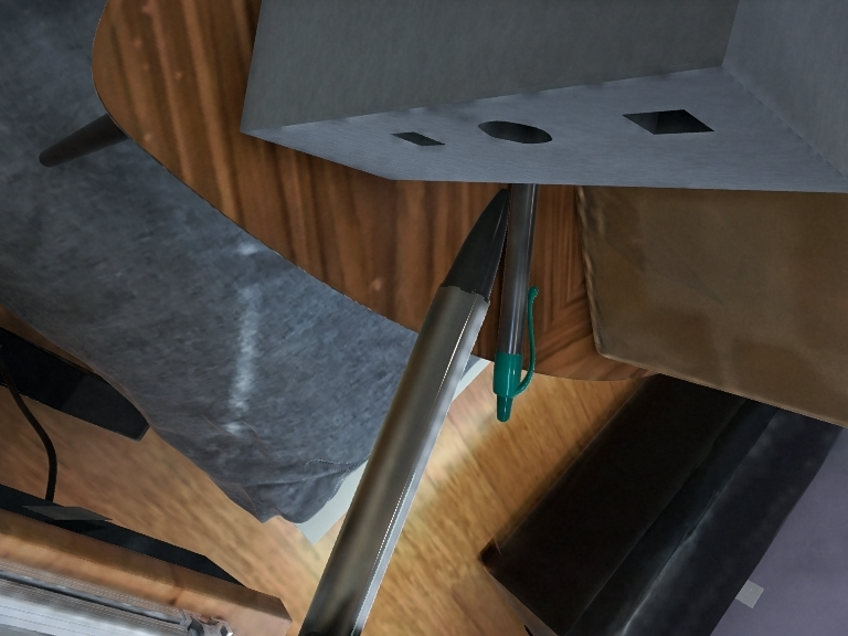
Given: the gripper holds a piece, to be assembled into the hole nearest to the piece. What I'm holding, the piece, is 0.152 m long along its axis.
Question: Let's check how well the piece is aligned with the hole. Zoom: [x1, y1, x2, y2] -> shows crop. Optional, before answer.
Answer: [350, 40, 690, 380]
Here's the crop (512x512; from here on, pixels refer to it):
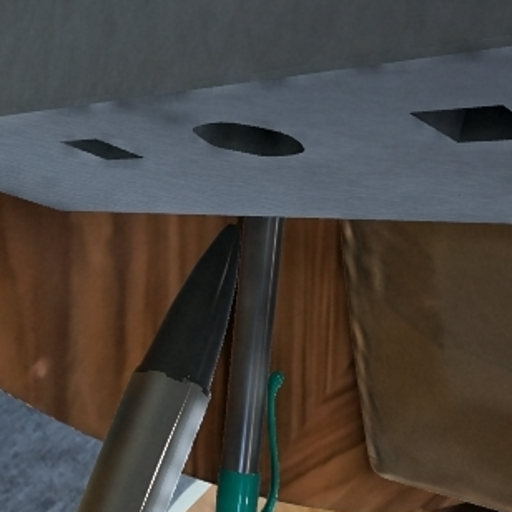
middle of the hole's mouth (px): (248, 140)
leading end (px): (233, 226)
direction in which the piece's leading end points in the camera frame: [0.37, -0.92, 0.10]
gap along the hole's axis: 8.7 mm
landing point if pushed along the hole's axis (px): (251, 146)
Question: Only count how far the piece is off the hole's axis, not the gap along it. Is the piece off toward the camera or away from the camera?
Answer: away from the camera
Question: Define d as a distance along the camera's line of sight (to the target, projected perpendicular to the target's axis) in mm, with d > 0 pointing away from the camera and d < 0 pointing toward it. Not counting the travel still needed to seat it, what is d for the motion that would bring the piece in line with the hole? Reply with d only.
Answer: -2.3
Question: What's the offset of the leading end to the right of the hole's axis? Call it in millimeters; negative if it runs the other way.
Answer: 0.5
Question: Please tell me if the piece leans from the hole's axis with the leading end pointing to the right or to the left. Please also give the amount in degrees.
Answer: 9° right
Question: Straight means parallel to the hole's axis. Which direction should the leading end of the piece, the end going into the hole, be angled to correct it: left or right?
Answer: left
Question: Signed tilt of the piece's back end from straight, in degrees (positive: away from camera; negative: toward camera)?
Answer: -12°
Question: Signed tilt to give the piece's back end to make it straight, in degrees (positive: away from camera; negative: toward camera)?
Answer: +12°
